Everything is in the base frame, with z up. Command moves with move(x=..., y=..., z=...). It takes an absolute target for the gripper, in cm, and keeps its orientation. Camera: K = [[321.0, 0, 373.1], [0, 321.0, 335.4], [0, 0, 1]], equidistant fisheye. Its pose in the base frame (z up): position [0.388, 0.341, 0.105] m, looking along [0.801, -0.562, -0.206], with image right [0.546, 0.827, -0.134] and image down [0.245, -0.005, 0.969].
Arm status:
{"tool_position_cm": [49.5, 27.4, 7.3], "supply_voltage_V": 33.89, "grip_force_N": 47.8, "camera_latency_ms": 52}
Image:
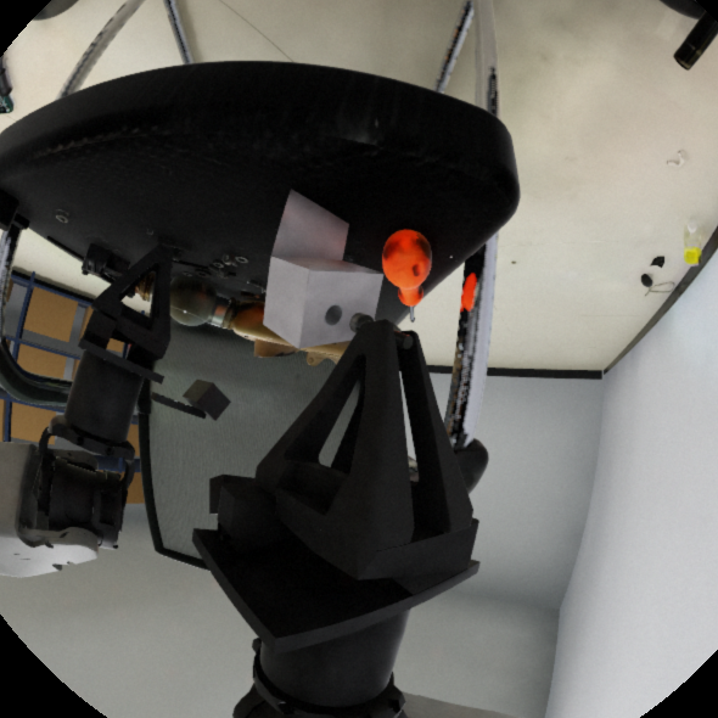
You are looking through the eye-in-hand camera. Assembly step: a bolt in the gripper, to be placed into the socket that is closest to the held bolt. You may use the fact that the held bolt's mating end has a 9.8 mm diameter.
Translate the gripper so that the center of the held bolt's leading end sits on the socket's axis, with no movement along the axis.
move(x=49.1, y=27.3, z=7.5)
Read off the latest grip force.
47.8 N
